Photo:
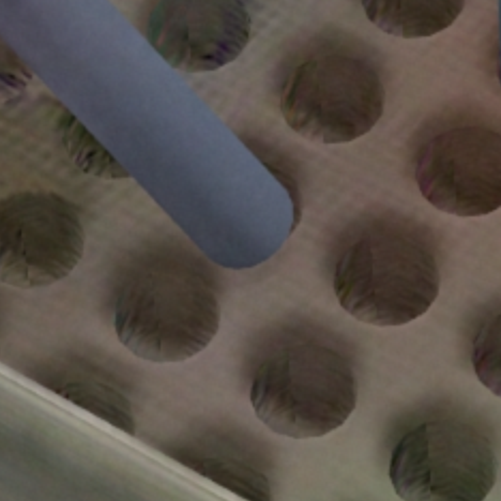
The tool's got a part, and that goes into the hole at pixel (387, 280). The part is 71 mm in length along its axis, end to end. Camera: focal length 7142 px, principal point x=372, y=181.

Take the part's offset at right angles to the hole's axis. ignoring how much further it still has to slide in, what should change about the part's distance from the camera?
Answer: make it closer
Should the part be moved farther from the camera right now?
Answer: No
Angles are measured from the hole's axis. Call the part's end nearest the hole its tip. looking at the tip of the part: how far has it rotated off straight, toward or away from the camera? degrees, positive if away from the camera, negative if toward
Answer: +5°
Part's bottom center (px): x=245, y=221
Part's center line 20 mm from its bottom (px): x=152, y=122
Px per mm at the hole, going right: 12.1
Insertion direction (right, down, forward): [0.04, 0.52, 0.85]
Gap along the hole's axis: 2.6 mm
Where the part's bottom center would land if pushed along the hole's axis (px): x=246, y=238
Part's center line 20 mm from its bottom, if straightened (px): x=231, y=92
